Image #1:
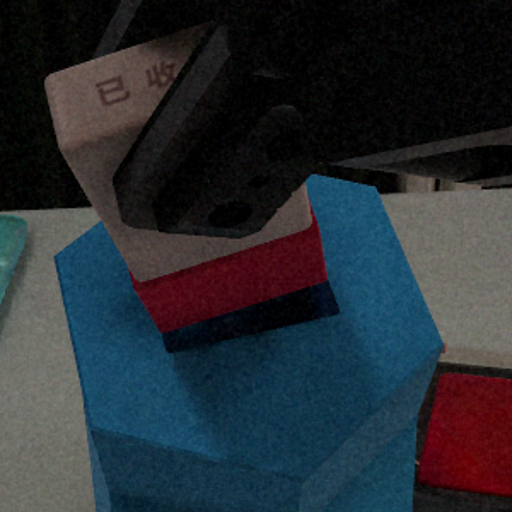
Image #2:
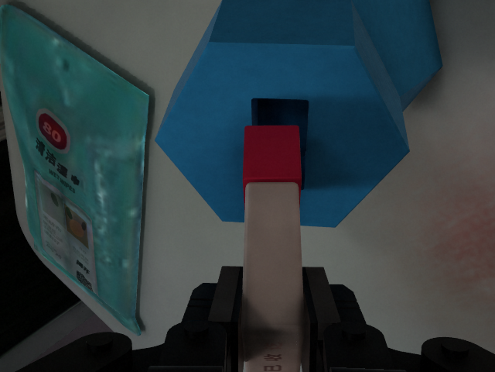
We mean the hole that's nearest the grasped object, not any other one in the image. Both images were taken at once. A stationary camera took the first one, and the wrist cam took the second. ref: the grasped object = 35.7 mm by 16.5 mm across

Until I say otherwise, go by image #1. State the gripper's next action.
Tilt the grasped object's rear end 9 degrees to the right and 7 degrees further from the camera, pivoting on its leading end. Shift the grasped object 2 mm to the right and 2 mm nearer to the camera. Then guide it straight in.

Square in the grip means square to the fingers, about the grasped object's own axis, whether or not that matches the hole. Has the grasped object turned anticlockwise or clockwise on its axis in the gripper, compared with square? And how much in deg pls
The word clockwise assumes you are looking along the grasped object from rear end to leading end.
anticlockwise, 1 degree
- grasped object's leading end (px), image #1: (233, 273)
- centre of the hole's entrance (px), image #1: (243, 297)
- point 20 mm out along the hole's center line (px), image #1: (244, 242)
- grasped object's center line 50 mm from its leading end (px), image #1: (182, 133)
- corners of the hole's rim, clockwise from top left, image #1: (147, 282), (315, 245), (341, 313), (166, 354)
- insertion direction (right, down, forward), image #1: [0.00, 0.51, 0.86]
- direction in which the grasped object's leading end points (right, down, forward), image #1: [0.16, 0.39, 0.91]
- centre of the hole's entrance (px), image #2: (279, 146)
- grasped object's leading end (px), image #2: (271, 163)
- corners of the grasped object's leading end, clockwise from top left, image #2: (244, 124), (299, 124), (295, 196), (248, 196)
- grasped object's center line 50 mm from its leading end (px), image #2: (272, 304)
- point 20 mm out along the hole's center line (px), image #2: (275, 186)
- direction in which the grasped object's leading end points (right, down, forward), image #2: [0.02, -0.79, 0.62]
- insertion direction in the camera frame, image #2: [0.10, -0.65, 0.75]
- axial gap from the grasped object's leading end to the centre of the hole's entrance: 7 mm
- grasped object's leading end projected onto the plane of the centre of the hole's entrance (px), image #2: (273, 150)
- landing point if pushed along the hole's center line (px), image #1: (233, 291)
